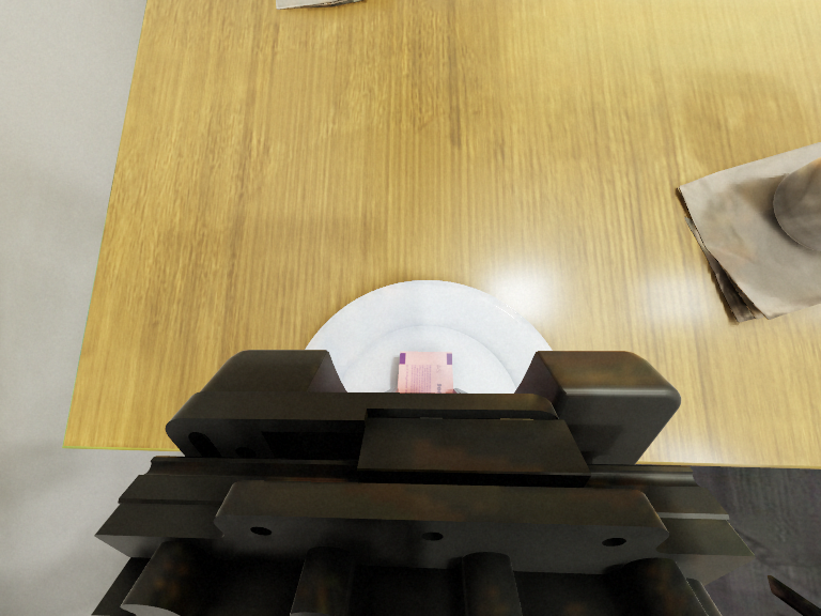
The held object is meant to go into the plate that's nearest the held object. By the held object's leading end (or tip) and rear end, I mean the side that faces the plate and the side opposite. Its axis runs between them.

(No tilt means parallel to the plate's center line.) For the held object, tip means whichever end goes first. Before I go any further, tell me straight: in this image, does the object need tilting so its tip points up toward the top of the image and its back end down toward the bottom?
Yes

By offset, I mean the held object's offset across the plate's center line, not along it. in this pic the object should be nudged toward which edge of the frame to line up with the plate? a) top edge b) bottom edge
b
